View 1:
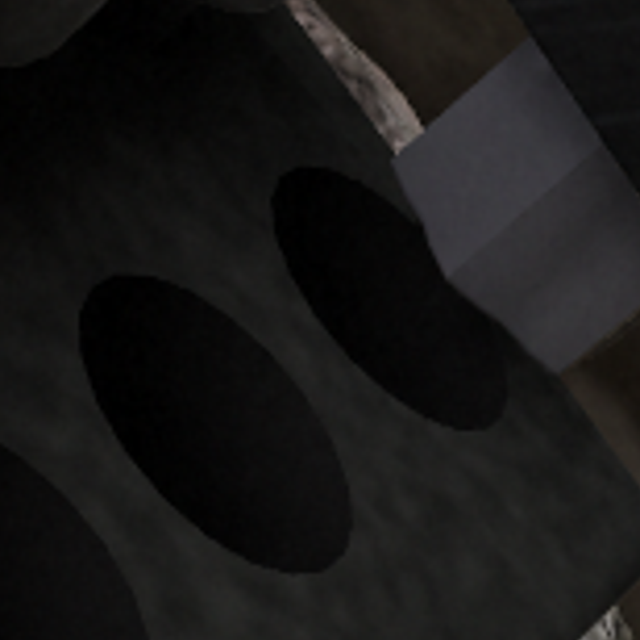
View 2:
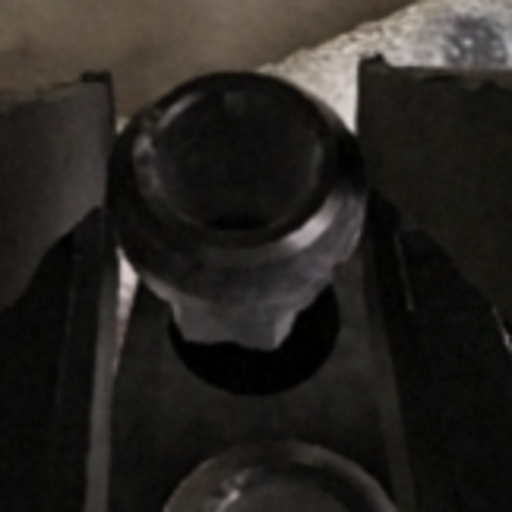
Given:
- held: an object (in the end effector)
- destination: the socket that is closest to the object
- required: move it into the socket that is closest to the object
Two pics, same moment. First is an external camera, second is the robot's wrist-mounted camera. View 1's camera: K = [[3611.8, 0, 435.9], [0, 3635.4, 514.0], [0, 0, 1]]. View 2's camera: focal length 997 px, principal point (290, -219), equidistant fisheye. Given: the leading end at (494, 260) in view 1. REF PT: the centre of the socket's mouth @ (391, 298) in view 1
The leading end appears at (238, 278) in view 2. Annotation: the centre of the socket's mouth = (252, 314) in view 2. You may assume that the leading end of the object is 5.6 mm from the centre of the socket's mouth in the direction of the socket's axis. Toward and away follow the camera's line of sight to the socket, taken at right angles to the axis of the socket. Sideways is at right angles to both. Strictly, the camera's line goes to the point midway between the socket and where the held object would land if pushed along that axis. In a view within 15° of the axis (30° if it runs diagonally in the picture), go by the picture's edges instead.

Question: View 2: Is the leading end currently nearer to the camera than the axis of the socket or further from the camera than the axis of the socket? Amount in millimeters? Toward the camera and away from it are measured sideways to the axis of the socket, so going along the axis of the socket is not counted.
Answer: further, 2 mm

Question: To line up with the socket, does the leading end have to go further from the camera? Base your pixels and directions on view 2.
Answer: no

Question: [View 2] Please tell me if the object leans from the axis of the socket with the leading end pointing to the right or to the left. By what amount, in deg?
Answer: right, 4.4°

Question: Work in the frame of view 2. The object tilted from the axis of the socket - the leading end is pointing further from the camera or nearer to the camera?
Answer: further

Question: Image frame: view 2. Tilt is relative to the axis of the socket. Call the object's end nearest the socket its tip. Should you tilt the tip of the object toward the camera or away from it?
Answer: toward

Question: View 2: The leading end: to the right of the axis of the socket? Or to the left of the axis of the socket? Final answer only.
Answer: left

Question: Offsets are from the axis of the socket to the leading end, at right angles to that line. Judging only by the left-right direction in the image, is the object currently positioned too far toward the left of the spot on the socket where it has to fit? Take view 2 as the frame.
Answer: Yes
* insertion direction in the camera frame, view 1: [-0.69, 0.55, 0.46]
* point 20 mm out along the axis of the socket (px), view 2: (271, 245)
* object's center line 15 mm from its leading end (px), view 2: (237, 222)
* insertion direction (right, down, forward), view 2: [-0.12, 0.75, 0.65]
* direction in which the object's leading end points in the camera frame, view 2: [-0.04, 0.75, 0.66]
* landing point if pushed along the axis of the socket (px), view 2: (234, 295)
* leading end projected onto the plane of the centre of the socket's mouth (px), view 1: (426, 318)
